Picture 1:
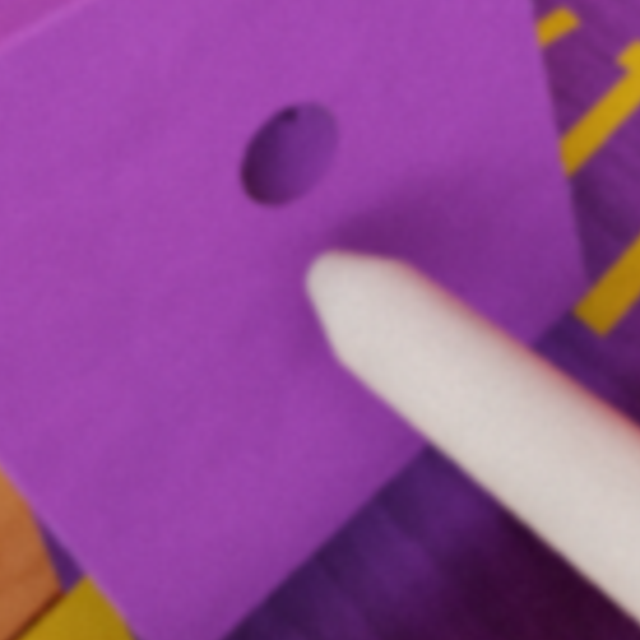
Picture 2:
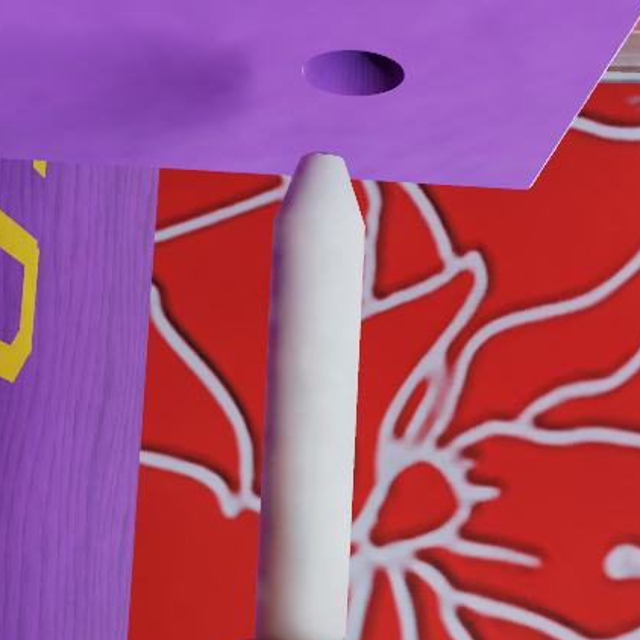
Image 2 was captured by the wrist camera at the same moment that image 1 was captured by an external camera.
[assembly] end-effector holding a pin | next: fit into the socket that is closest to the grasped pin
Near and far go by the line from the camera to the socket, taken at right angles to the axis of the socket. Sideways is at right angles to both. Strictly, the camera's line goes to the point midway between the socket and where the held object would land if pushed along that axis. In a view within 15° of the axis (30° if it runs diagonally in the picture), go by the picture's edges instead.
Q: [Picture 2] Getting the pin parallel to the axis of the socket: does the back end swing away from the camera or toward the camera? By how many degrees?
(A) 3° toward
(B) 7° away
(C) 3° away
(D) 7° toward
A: D

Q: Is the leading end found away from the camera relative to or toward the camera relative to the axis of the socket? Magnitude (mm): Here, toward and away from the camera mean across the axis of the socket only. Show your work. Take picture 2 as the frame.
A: Picture 2: leading end at (322, 156), socket at (353, 74)
Picture 1: leading end at (323, 271), socket at (291, 155)
Let g be the gap along the axis, d the offset away from picture 2's camera, and s the offset to the right in picture 2
s ≈ -2.4 mm
In picture 2 it looks 6.9 mm out along the axis: 0.91 g + 0.42 d + 0.01 s = 6.9
In picture 1 it looks 4.6 mm across the axis (down is positive): -0.96 d - 0.28 s = 4.6
Solving: g = 9.5 mm, d = -4.1 mm
Answer: toward, 4.1 mm

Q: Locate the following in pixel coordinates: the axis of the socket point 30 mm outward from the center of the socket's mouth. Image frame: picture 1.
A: (553, 403)

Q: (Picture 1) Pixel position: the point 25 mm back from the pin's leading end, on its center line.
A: (603, 490)

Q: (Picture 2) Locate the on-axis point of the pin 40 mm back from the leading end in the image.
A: (301, 613)

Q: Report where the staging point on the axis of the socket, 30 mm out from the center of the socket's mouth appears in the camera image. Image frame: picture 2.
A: (337, 396)

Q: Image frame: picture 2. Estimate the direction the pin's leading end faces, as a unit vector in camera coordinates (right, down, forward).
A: [0.05, -1.00, -0.01]

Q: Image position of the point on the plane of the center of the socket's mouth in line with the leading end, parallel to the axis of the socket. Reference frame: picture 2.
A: (327, 52)

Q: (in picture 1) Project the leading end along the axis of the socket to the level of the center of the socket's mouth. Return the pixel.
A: (260, 204)
